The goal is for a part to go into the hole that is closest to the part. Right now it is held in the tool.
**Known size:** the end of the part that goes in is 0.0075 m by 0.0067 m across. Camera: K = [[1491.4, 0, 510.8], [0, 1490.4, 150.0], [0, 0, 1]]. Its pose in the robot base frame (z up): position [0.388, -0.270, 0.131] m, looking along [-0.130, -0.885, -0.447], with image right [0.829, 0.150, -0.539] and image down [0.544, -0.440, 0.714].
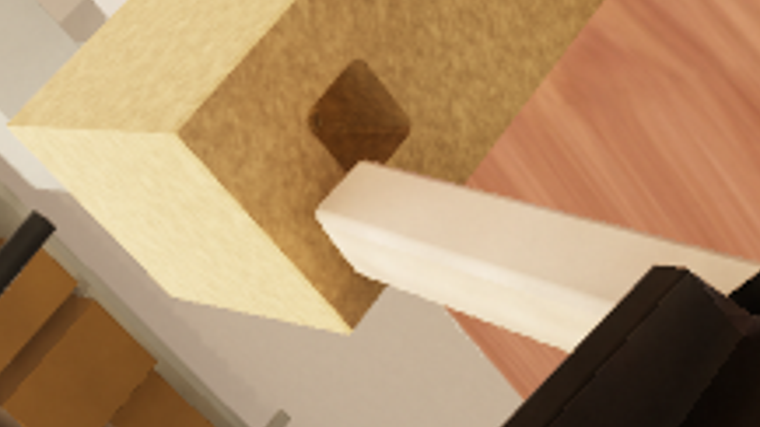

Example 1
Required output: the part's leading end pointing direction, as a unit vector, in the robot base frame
[-0.70, -0.70, -0.12]
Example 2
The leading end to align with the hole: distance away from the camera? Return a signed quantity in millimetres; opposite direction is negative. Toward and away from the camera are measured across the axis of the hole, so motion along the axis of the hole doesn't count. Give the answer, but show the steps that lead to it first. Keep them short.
Leading end at (359, 215), hole at (360, 123)
Gap along the axis ≈ 2.1 mm
Pushed straight in, it lands at (343, 213)
Its miss has a component of 9.9 px towards the camera
Scale that way ≈ 10.15 px/mm
Offset = 9.9 / 10.15 = 1.0 mm
Answer: +1.0
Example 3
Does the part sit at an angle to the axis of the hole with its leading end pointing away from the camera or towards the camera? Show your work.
Leading end at (359, 215)
20 mm back along its center line: (516, 269)
If it were straight, that would be at (528, 234)
The difference has a component of 7.5 px towards the camera
At about 10.71 px/mm, that's 7.5 / 10.71 = 0.7 mm
Its back end leans asin(0.7 / 20) = 2° that way, so its leading end points away from the camera
Answer: away
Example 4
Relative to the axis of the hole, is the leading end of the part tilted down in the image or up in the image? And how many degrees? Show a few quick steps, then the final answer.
Leading end at (359, 215)
20 mm back along its center line: (516, 269)
If it were straight, that would be at (528, 234)
The difference has a component of 36.1 px down in the image
At about 14.47 px/mm, that's 36.1 / 14.47 = 2.5 mm
Its back end leans asin(2.5 / 20) = 7° that way, so its leading end points up in the image
Answer: up, 7°
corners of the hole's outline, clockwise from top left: (358, 52), (415, 126), (362, 192), (301, 119)
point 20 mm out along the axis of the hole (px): (526, 128)
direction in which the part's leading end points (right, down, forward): [-0.62, -0.15, 0.77]
